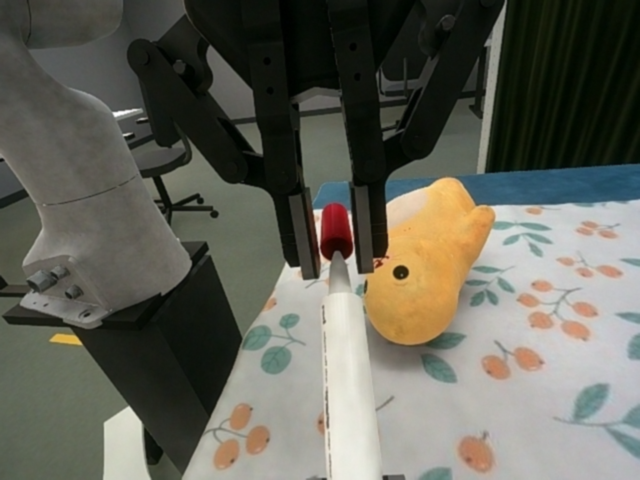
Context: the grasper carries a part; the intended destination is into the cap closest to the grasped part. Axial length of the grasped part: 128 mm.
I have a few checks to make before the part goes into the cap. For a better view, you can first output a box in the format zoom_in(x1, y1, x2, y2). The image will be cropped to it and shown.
zoom_in(280, 210, 380, 310)
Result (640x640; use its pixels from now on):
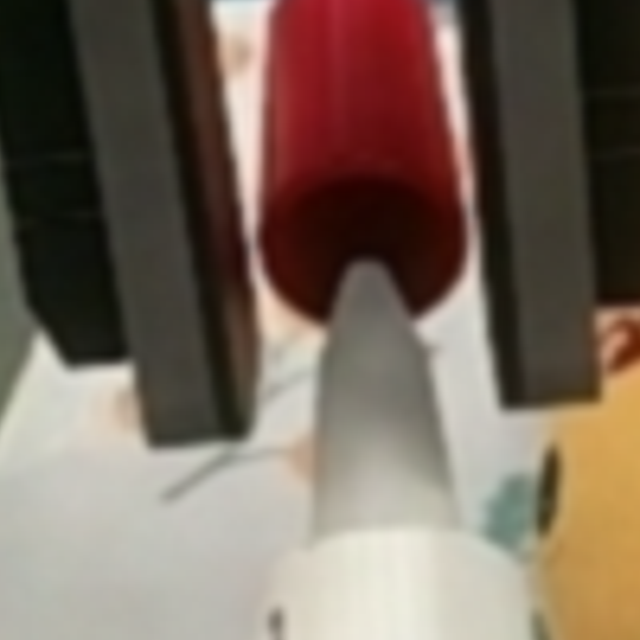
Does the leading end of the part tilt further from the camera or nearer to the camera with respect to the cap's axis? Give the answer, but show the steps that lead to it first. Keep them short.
If it were straight, the part would be seen about 34° from end-on
It's seen about 55° from end-on
Its tail end leans 55 - 34 = 21° further from the camera, so its leading end points nearer to the camera
So: nearer
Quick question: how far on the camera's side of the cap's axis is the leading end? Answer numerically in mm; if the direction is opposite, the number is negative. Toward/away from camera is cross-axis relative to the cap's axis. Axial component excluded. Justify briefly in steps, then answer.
Leading end at (366, 270), cap at (364, 254)
Gap along the axis ≈ 3.0 mm
Pushed straight in, it lands at (364, 248)
Its miss has a component of 5.2 px nearer to the camera
Scale that way ≈ 11.09 px/mm
Offset = 5.2 / 11.09 = 0.5 mm
So: 0.5
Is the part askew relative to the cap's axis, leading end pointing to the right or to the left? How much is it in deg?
left, 1°
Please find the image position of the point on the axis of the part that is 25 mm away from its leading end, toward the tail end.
(389, 575)
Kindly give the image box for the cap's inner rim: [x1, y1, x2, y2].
[273, 176, 454, 328]
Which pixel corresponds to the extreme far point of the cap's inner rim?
(369, 328)
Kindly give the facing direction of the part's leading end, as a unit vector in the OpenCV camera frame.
[-0.03, -0.79, 0.61]
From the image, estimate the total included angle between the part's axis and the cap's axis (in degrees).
21°
